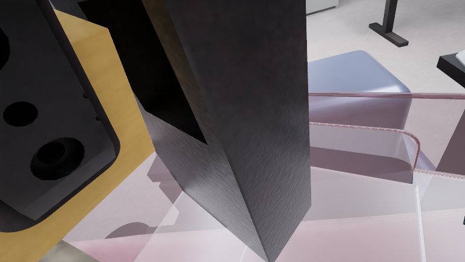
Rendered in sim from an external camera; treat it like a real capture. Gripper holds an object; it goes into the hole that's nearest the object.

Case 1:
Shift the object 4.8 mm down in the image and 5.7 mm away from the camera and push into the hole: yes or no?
No. That move goes the wrong way. Tilt the object's tail end 11.8° away from the camera, pivoting on its leading end. Roll it 16.6° counterclockwise, as seen from its tail end. Move the object 4.8 mm down in the image and 5.7 mm toward the camera. Then push it straight in.

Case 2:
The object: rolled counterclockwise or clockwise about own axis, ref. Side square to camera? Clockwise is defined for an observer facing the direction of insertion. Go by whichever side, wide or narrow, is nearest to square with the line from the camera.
clockwise
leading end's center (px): [89, 80]
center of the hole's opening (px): [142, 74]
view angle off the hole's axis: 72.8°
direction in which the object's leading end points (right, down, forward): [0.51, -0.63, 0.59]
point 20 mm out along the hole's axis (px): [69, 117]

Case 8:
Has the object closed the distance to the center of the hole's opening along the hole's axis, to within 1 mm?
no
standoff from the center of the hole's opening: 10.9 mm
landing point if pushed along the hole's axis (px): [126, 61]
